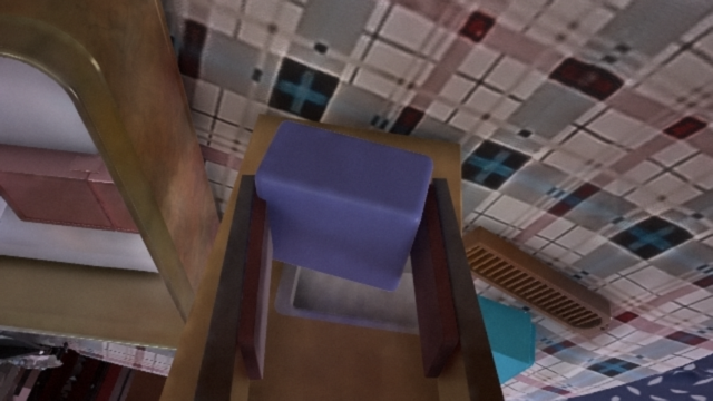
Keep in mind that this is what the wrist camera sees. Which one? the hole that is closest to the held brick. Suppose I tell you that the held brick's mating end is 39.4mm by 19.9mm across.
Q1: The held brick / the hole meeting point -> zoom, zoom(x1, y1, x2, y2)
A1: zoom(160, 80, 470, 390)
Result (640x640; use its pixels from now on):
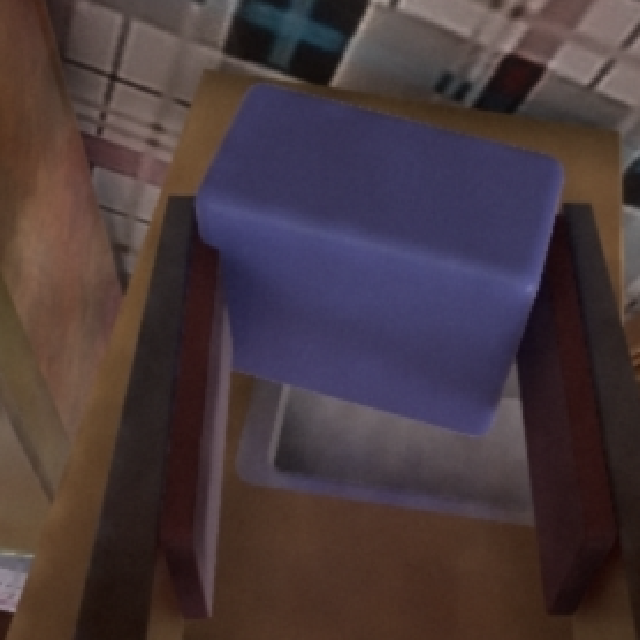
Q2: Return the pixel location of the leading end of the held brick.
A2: (369, 348)
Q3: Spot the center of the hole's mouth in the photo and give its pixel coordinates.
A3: (420, 418)
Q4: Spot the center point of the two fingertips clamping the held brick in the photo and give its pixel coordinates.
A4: (378, 266)
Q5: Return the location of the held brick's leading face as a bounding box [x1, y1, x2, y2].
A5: [216, 259, 514, 445]
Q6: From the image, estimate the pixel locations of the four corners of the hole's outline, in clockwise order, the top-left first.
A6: (294, 330), (563, 371), (559, 514), (264, 470)
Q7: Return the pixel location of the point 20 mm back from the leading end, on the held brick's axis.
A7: (376, 272)
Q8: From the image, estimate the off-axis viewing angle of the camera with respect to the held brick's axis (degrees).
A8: 29.0
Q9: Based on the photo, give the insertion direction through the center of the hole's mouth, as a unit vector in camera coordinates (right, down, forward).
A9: [-0.09, 0.61, 0.79]
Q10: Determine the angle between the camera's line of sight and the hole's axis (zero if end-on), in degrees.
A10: 29.0
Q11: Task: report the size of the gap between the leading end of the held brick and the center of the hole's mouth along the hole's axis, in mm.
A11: 18.1
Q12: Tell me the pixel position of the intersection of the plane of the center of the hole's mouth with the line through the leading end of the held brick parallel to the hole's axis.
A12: (361, 409)
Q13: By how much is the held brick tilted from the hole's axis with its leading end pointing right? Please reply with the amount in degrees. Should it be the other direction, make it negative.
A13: 0.5
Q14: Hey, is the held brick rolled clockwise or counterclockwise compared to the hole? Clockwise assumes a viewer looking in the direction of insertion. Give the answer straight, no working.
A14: Clockwise
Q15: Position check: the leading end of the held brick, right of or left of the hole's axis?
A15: Left
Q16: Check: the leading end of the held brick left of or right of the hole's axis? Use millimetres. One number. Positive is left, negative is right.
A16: 9.4
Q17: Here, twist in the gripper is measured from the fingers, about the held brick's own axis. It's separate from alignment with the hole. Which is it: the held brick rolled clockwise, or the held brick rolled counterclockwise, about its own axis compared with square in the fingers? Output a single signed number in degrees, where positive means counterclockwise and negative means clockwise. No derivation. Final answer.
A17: -16.8
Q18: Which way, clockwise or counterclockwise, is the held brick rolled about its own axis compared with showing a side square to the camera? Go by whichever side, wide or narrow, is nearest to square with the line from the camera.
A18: Clockwise
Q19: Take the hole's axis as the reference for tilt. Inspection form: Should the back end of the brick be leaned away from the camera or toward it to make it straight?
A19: The back end should be leaned 3.3° away from the camera.
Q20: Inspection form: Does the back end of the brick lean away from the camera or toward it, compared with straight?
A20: The back end leans 3.3° toward the camera.
